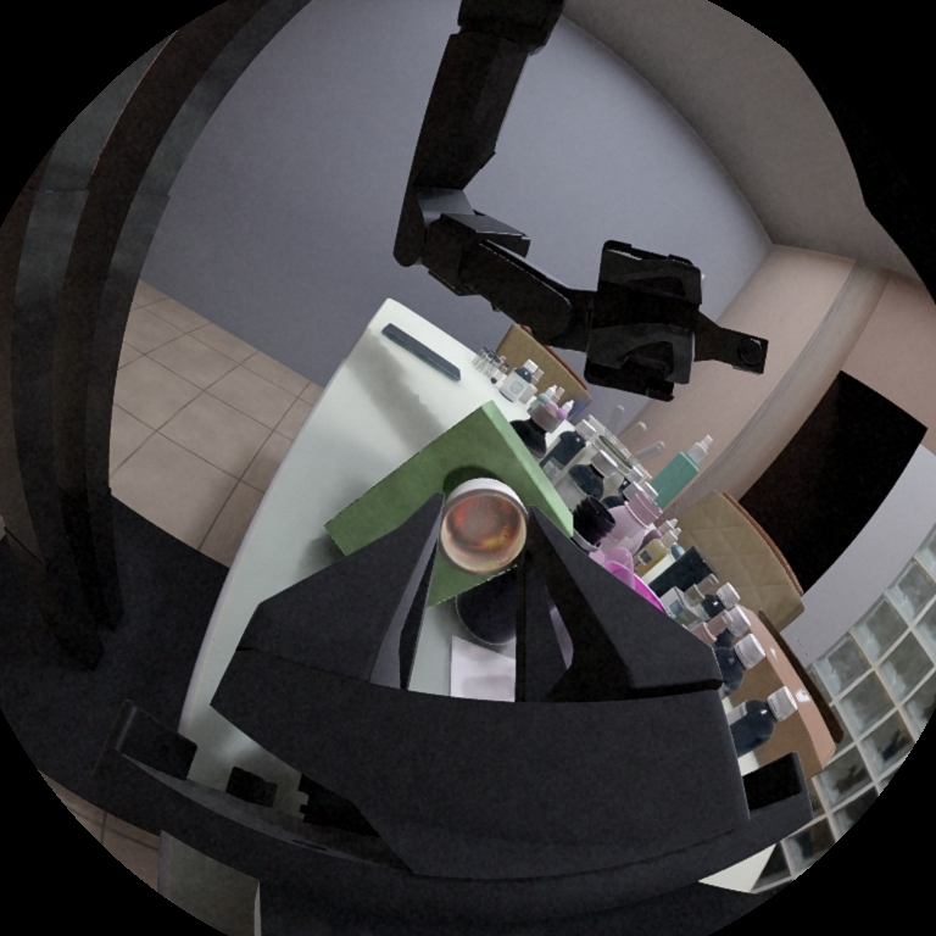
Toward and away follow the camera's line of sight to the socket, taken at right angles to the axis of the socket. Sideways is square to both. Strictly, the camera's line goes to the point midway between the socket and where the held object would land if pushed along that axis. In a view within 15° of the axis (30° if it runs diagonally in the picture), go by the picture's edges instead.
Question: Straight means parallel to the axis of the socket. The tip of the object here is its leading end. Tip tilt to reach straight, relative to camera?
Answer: 10° toward the camera.
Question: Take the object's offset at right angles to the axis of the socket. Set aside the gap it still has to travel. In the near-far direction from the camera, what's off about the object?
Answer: It's too near the camera.
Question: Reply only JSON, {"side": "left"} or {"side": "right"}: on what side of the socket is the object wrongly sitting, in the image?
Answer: {"side": "right"}
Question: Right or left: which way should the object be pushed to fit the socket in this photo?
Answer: It should be pushed to the left.
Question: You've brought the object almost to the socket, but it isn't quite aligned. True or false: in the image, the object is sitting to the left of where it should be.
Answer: False
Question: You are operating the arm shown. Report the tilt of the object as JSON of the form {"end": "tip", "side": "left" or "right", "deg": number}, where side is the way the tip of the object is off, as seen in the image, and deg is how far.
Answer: {"end": "tip", "side": "left", "deg": 10}
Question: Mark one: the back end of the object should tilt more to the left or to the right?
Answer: left
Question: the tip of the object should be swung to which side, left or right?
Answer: right
